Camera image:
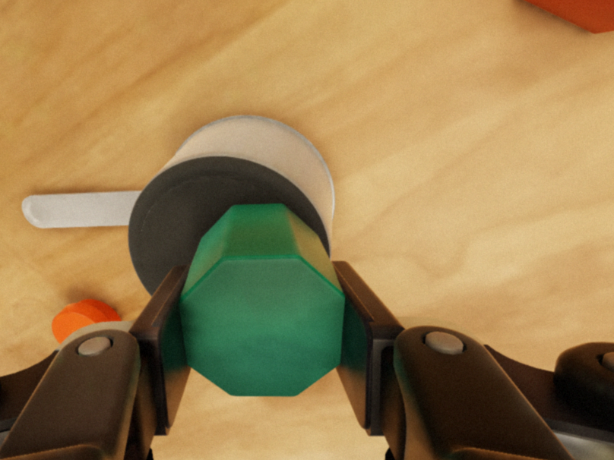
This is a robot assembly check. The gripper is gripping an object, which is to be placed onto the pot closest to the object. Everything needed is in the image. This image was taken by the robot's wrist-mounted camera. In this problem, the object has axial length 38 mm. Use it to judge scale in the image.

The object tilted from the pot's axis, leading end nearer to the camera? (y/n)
no
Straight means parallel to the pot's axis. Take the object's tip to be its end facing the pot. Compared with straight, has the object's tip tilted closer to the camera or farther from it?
Farther from the camera.
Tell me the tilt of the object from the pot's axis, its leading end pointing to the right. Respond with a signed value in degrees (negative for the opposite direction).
-6
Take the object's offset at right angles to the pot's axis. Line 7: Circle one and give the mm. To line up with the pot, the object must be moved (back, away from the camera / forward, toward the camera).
Back, away from the camera, 8.6 mm
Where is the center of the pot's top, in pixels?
(222, 262)
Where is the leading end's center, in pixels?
(258, 258)
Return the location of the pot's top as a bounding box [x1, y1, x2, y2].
[139, 177, 311, 331]
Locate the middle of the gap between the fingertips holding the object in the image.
(259, 296)
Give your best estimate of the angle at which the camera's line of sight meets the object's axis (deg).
26 degrees
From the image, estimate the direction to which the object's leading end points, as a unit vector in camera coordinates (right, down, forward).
[0.05, -0.35, 0.93]
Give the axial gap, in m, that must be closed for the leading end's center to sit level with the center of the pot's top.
0.0038 m
